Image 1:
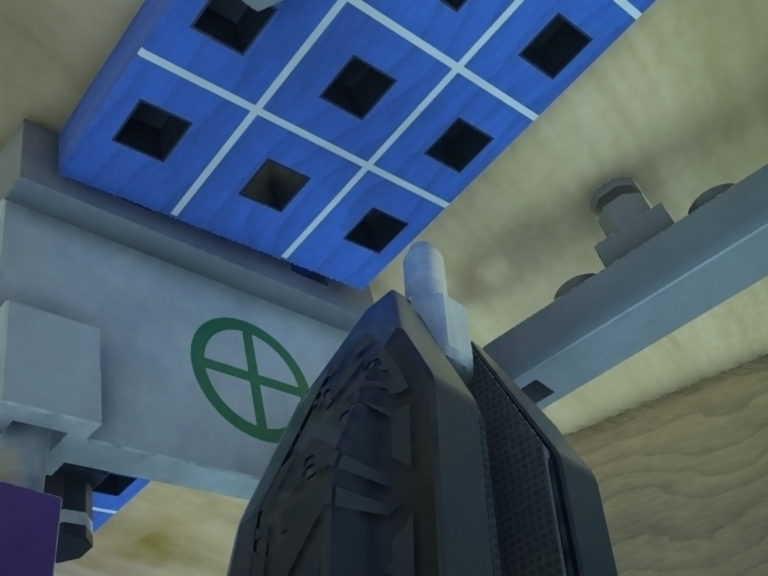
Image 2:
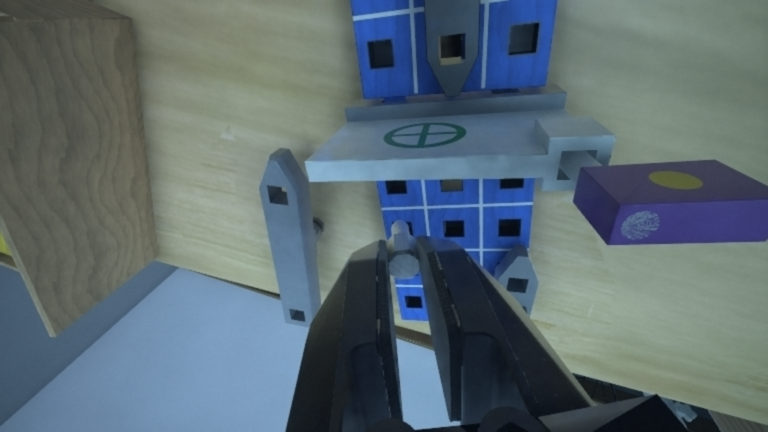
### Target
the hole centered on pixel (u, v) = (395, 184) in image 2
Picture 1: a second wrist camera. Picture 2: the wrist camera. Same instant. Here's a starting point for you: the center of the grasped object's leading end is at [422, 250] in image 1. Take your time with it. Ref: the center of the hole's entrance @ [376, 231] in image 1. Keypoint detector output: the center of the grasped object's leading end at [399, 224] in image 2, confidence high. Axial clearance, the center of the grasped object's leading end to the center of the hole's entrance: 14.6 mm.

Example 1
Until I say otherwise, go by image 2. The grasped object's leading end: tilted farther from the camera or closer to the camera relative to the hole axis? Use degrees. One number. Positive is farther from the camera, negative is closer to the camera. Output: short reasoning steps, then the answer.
Leading end at [399, 224]
20 mm back along its center line: [402, 253]
If it were straight, that would be at [389, 257]
The difference has a component of 6.2 px closer to the camera
At about 2.37 px/mm, that's 6.2 / 2.37 = 2.6 mm
Its rear end leans asin(2.6 / 20) = 7° that way, so its leading end points farther from the camera
=> 7

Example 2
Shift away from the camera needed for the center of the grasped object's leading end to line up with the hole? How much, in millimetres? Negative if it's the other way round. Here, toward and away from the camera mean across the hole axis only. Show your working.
Image 2: leading end at [399, 224], hole at [395, 184]
Image 1: leading end at [422, 250], hole at [376, 231]
Let g be the gap along the axis, d the offset away from image 2's camera, and s the offset to the right in image 2
s ≈ 6.3 mm
In image 2 it looks 13.4 mm out along the axis: 0.47 g + 0.88 d - 0.05 s = 13.4
In image 1 it looks 5.1 mm out along the axis: 0.73 g - 0.16 d - 0.67 s = 5.1
Solving: g = 14.5 mm, d = 7.8 mm
=> -7.8

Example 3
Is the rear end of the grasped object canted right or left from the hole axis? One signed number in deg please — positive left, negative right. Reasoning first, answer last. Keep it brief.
Leading end at [399, 224]
20 mm back along its center line: [402, 253]
If it were straight, that would be at [389, 257]
The difference has a component of 11.1 px right
At about 3.07 px/mm, that's 11.1 / 3.07 = 3.6 mm
Its rear end leans asin(3.6 / 20) = 10° that way, so its leading end points left
=> -10

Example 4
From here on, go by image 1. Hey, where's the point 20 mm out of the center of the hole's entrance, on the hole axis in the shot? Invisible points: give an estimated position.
[402, 316]

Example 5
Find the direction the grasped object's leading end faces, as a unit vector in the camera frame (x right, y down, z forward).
[-0.03, -0.68, 0.73]

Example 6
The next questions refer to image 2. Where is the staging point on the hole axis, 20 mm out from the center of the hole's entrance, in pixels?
[386, 209]

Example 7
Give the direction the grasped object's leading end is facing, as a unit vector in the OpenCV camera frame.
[-0.01, -0.46, 0.89]

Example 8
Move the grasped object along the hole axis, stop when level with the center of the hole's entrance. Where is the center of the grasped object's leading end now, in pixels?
[405, 205]

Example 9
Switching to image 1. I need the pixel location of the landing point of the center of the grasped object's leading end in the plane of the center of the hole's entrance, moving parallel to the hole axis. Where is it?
[400, 189]
